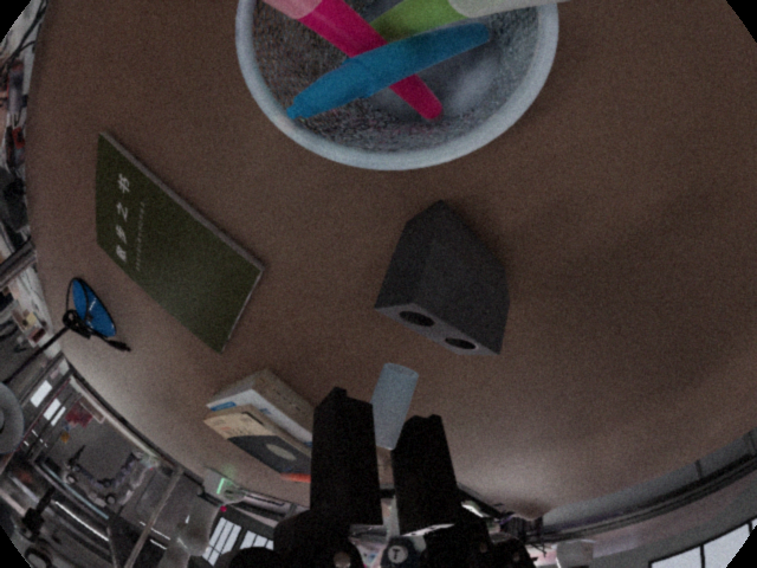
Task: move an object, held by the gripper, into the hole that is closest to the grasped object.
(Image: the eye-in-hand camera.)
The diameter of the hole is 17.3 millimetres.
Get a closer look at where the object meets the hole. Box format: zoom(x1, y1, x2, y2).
zoom(290, 260, 500, 470)
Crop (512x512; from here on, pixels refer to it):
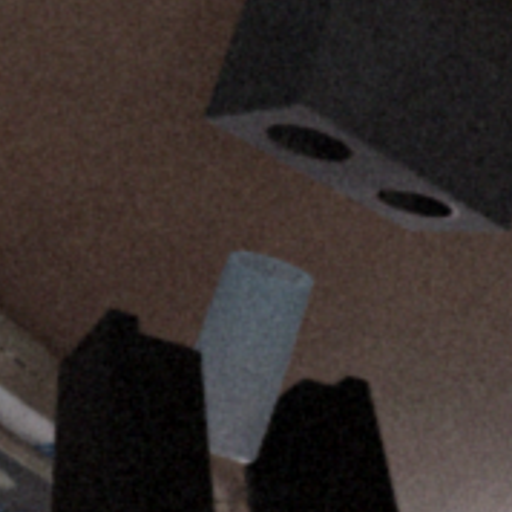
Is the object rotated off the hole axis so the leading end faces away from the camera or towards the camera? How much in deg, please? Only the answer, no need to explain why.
away, 6 deg
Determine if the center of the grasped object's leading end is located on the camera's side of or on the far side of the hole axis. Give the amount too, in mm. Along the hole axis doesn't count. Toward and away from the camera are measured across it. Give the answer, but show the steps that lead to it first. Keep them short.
Leading end at (270, 269), hole at (309, 143)
Gap along the axis ≈ 26.4 mm
Pushed straight in, it lands at (314, 129)
Its miss has a component of 14.4 px towards the camera
Scale that way ≈ 1.69 px/mm
Offset = 14.4 / 1.69 = 8.5 mm
Answer: camera's side, 8.5 mm
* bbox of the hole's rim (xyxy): [265, 123, 352, 161]
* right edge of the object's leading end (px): (313, 282)
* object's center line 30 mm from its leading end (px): (213, 435)
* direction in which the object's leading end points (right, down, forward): [0.33, -0.82, 0.46]
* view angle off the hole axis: 72 deg
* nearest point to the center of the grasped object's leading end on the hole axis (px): (267, 274)
